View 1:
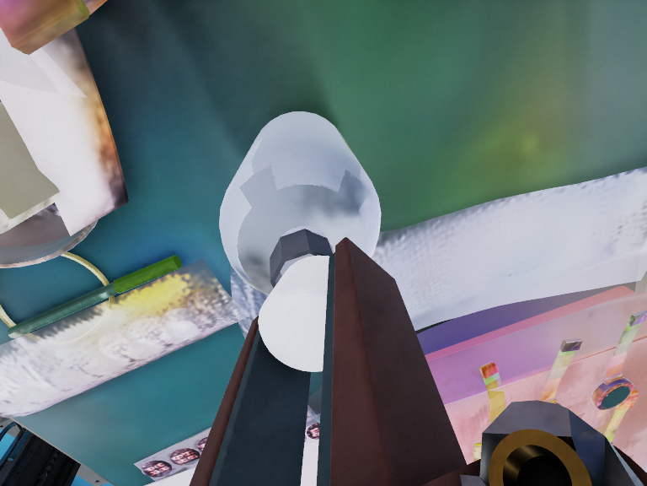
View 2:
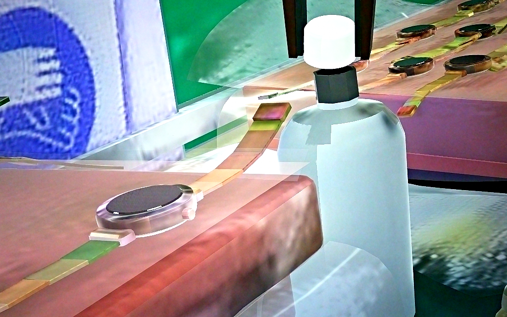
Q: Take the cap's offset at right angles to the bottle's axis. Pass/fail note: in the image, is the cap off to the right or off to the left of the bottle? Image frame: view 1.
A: Off to the right
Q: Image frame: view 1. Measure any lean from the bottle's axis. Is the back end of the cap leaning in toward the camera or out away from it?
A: toward
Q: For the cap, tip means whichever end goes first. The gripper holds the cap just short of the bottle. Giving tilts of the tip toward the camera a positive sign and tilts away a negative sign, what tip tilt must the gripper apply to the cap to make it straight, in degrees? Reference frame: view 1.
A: +7°
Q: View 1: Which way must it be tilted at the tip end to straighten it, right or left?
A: left
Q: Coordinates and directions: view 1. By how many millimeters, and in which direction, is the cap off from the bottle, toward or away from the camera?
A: 2.0 mm away from the camera
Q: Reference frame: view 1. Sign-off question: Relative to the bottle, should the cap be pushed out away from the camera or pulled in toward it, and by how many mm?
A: In toward the camera, 2.0 mm
